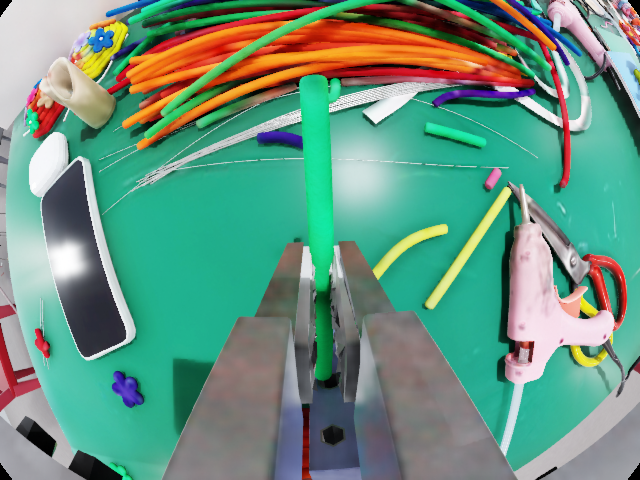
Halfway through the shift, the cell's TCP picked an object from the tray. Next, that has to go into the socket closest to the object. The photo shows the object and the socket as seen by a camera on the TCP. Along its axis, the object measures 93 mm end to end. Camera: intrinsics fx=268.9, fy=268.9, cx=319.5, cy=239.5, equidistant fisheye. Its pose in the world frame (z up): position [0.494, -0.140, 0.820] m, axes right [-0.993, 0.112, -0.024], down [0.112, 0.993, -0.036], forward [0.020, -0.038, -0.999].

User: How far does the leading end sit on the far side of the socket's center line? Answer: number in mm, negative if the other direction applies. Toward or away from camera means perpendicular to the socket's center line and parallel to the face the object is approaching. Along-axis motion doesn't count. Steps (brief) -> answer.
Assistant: Leading end at [323, 375], socket at [329, 380]
Gap along the axis ≈ 2.6 mm
Pushed straight in, it lands at [323, 380]
Its miss has a component of 1.2 px to the far side
Scale that way ≈ 1.99 px/mm
Offset = 1.2 / 1.99 = 0.6 mm
Final answer: 0.6
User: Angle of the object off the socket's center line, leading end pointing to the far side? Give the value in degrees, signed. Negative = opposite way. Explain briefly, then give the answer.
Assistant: Leading end at [323, 375]
50 mm back along its center line: [319, 252]
If it were straight, that would be at [303, 248]
The difference has a component of 5.6 px to the near side
At about 1.42 px/mm, that's 5.6 / 1.42 = 3.9 mm
Its back end leans asin(3.9 / 50) = 4° that way, so its leading end points to the far side
Final answer: 4
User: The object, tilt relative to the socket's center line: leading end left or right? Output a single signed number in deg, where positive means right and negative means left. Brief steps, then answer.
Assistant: Leading end at [323, 375]
50 mm back along its center line: [319, 252]
If it were straight, that would be at [303, 248]
The difference has a component of 14.8 px right
At about 3.84 px/mm, that's 14.8 / 3.84 = 3.9 mm
Its back end leans asin(3.9 / 50) = 4° that way, so its leading end points left
Final answer: -4
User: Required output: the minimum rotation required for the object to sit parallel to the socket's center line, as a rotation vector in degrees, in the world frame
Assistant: [4, 2, 4]
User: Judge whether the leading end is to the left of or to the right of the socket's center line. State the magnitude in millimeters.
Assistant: 2.0 mm left
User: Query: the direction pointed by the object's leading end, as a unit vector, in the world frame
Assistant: [0.08, 0.89, -0.44]
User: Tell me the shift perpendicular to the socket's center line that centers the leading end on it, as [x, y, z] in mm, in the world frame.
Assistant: [-2.1, 0.2, 0.4]
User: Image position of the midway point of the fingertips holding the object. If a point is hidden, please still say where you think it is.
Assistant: [321, 269]
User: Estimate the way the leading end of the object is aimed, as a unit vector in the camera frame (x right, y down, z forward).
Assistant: [0.03, 0.91, 0.41]
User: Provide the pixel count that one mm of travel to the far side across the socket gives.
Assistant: 2.0
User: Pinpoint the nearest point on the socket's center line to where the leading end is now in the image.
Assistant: [329, 376]
